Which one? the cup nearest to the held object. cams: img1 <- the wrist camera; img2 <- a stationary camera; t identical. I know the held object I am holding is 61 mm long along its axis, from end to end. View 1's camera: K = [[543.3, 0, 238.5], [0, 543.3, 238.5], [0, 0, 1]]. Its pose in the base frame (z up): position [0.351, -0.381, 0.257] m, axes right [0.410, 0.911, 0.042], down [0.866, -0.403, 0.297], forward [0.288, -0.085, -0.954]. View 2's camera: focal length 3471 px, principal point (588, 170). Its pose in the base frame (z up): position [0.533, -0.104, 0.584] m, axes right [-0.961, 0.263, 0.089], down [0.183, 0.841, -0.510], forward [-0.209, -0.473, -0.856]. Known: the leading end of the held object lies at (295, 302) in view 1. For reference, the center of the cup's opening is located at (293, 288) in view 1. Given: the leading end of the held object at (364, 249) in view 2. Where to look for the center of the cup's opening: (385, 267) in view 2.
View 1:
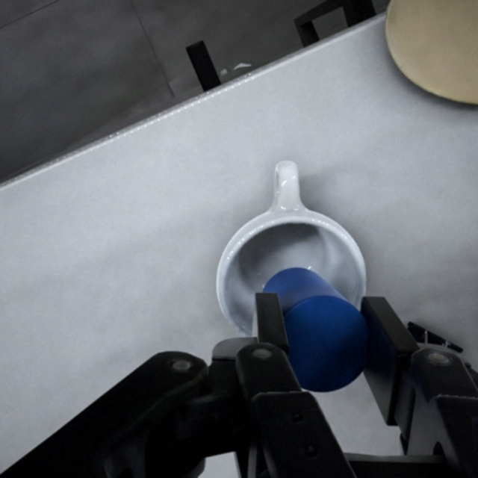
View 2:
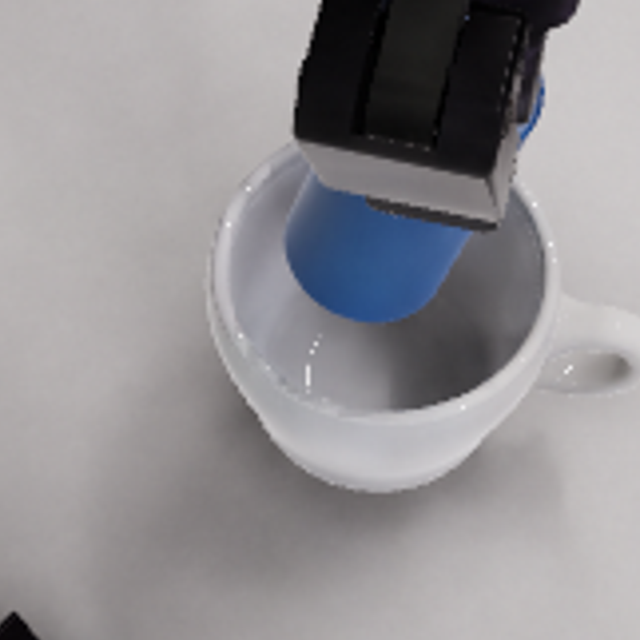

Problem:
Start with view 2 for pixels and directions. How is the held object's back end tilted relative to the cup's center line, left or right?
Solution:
right

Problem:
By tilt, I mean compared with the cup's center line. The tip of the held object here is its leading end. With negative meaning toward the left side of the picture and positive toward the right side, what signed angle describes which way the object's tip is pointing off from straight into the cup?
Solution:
-12°

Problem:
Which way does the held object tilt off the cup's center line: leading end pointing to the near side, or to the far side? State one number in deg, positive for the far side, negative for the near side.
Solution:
1

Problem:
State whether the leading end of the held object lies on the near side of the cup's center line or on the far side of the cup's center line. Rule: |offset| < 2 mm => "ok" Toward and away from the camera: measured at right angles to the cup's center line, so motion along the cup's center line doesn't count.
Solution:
ok
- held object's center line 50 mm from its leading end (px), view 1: (316, 335)
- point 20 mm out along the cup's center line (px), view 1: (300, 308)
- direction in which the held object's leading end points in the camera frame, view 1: [-0.03, -0.09, 1.00]
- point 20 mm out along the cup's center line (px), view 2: (389, 210)
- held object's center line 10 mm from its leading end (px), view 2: (378, 222)
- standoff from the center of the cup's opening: 5.9 mm
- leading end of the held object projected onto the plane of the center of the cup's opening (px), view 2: (363, 265)
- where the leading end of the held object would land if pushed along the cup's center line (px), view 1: (293, 297)

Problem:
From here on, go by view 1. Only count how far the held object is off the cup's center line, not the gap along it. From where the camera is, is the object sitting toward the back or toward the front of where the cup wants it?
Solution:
back

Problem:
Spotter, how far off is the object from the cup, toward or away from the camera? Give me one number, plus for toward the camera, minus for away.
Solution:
-3.7 mm
